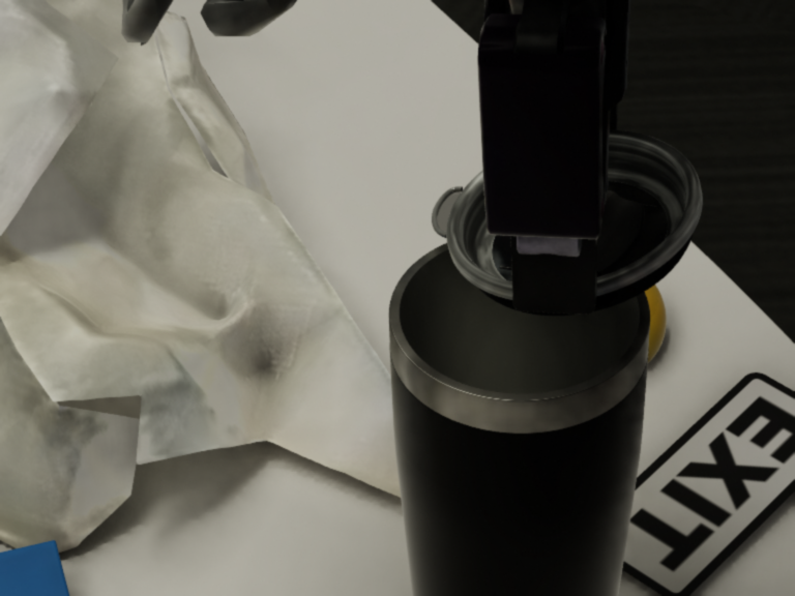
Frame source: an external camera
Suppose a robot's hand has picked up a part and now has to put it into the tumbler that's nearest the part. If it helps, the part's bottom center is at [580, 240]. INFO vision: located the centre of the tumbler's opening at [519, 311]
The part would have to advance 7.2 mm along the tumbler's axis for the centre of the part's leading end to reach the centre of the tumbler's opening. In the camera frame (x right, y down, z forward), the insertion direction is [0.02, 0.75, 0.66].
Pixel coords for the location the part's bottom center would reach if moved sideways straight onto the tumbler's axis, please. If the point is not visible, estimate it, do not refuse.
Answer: [519, 291]

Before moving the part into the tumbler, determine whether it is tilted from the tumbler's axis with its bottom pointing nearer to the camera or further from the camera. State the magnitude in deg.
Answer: Nearer, 1 degree

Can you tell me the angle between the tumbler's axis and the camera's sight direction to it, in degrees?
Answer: 48 degrees

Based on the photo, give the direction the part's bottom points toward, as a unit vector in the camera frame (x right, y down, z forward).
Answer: [0.25, 0.75, 0.62]

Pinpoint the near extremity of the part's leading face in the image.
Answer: [578, 316]

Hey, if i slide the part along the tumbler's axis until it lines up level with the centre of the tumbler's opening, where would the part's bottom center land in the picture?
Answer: [579, 260]

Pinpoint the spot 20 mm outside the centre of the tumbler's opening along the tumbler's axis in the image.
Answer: [520, 255]

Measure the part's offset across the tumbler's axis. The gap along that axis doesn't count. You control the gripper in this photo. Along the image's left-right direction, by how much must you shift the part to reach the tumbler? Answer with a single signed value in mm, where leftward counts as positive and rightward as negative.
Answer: +16.2 mm

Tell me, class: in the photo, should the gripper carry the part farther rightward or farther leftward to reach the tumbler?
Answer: It should carry it farther leftward.

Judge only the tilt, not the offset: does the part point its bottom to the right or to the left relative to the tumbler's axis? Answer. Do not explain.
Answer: Right

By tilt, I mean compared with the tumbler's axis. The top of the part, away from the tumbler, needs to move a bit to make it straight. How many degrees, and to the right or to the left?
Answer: 13° to the right

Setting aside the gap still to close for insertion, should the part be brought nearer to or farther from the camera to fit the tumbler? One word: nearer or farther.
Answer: nearer
